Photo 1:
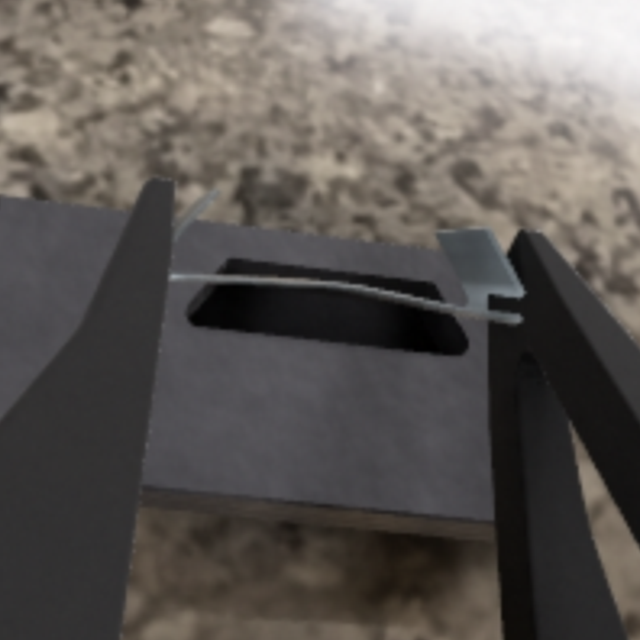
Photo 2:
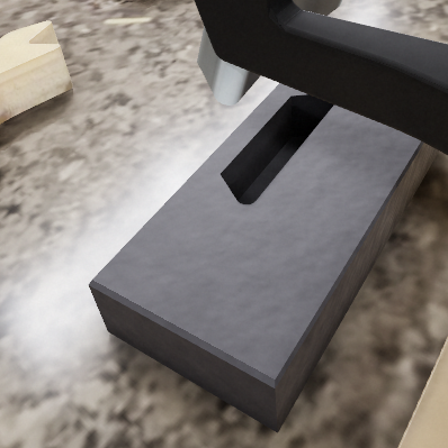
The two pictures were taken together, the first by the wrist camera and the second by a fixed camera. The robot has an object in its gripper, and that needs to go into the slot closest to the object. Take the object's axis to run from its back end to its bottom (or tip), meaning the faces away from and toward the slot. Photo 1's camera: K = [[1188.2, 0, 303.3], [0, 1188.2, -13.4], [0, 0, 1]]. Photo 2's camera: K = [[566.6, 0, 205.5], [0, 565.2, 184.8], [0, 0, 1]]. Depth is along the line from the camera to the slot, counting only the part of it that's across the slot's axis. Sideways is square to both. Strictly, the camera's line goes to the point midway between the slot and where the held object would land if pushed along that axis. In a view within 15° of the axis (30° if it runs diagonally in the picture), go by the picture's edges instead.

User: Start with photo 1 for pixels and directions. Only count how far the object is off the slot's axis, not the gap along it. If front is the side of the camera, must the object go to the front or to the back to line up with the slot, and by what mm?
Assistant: To the back, 7 mm.
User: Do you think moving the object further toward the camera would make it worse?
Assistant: Yes
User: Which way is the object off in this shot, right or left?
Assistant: It's off to the left.
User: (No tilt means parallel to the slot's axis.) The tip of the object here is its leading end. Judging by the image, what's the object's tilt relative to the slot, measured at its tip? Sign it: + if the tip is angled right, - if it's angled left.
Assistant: -10°
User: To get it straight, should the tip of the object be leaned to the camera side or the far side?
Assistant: Lean it 15° to the camera side.
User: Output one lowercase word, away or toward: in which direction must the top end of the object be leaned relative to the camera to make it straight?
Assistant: away
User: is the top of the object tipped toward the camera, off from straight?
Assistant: yes
